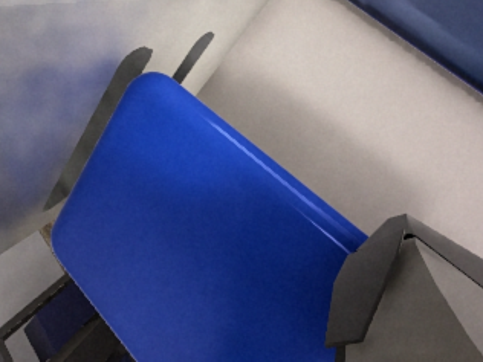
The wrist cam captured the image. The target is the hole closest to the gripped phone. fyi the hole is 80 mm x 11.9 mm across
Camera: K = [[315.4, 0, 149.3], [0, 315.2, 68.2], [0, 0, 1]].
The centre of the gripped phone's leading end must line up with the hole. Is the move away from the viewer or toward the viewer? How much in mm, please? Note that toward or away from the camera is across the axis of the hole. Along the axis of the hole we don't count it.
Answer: 0 mm

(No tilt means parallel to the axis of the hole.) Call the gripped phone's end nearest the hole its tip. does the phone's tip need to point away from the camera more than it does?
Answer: no

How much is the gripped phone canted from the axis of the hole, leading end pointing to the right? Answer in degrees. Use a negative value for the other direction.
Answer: -6

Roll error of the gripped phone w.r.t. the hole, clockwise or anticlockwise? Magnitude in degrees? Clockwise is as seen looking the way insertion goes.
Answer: 7° clockwise

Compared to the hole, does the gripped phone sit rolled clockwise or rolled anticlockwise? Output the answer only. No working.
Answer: Clockwise

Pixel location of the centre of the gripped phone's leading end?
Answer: (88, 162)

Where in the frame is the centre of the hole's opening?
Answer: (88, 145)

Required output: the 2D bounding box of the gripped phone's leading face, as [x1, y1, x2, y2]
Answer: [44, 68, 144, 234]

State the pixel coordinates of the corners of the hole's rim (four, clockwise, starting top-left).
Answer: (126, 50), (159, 43), (66, 199), (38, 216)

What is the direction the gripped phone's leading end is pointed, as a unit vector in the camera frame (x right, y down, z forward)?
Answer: [-0.72, -0.59, 0.35]

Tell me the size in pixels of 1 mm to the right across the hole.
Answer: 3.4

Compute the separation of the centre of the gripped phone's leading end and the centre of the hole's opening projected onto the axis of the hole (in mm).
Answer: 4

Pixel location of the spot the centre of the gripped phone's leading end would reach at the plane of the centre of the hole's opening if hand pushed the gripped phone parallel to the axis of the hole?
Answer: (80, 151)
